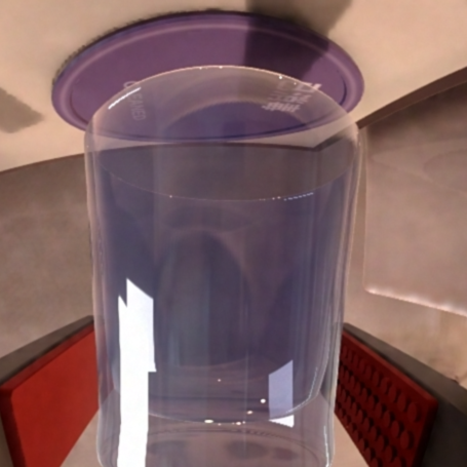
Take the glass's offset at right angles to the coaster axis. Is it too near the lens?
Yes
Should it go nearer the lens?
No
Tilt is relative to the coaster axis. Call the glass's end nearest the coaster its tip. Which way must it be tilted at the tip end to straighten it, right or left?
left
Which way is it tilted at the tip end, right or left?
right
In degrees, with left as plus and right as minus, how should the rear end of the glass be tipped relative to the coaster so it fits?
-4°
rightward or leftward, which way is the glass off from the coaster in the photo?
rightward
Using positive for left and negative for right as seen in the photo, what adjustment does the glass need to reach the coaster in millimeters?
+3.6 mm
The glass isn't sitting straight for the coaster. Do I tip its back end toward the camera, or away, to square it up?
Away
